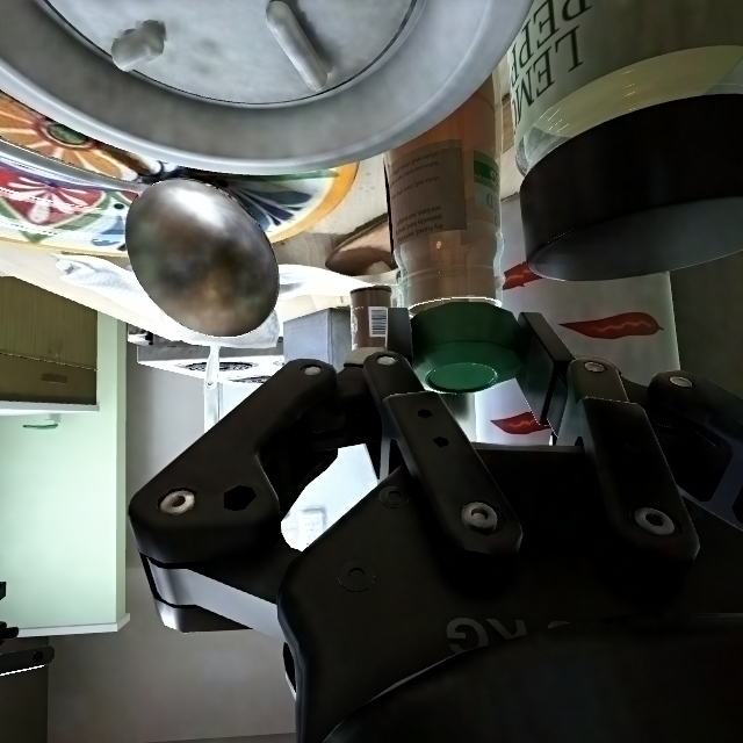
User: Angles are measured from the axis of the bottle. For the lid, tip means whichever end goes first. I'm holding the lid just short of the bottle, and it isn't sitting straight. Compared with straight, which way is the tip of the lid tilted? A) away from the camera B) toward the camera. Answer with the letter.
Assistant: A

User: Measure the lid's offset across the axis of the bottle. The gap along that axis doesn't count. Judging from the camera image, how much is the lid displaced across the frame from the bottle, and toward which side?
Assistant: 1.8 mm toward the right

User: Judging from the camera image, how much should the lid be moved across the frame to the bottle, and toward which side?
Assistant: 1.8 mm toward the left
